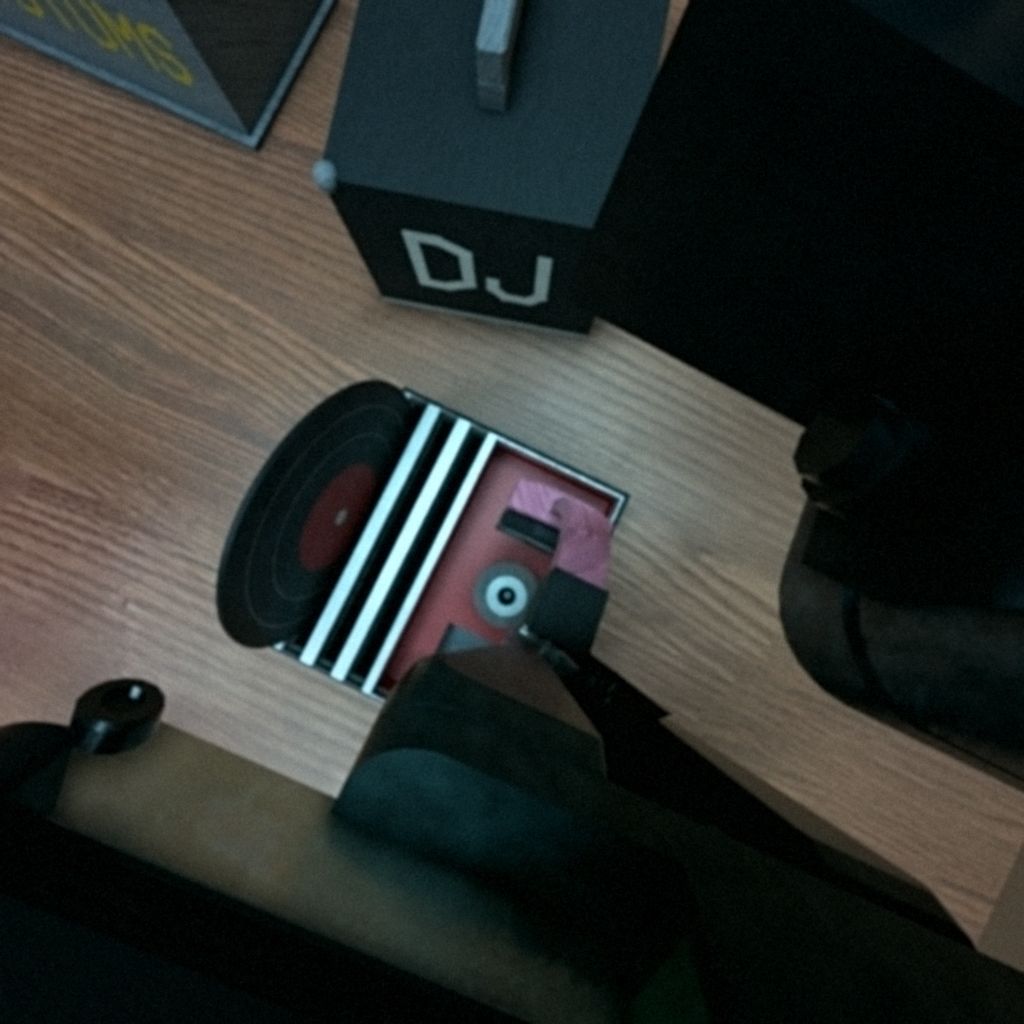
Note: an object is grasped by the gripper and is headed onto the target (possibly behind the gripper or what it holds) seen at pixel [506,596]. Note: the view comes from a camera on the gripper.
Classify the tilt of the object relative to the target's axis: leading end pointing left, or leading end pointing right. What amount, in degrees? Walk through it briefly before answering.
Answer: Leading end at [506, 605]
50 mm back along its center line: [516, 626]
If it were straight, that would be at [505, 624]
The difference has a component of 11.4 px right
At about 2.7 px/mm, that's 11.4 / 2.7 = 4.2 mm
Its rear end leans asin(4.2 / 50) = 5° that way, so its leading end points left
=> left, 5°
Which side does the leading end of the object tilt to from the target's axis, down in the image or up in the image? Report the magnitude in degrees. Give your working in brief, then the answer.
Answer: Leading end at [506, 605]
50 mm back along its center line: [516, 626]
If it were straight, that would be at [505, 624]
The difference has a component of 2.5 px down in the image
At about 2.73 px/mm, that's 2.5 / 2.73 = 0.9 mm
Its rear end leans asin(0.9 / 50) = 1° that way, so its leading end points up in the image
=> up, 1°
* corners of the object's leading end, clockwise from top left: [535, 494], [574, 514], [476, 718], [435, 700]
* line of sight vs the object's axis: 10°
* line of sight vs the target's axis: 7°
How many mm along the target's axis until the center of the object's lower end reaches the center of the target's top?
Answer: Can't tell exactly when looking along the axis: probably 27 to 54 mm. A look from the side would settle it.
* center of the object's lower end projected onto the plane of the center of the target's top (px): [506, 595]
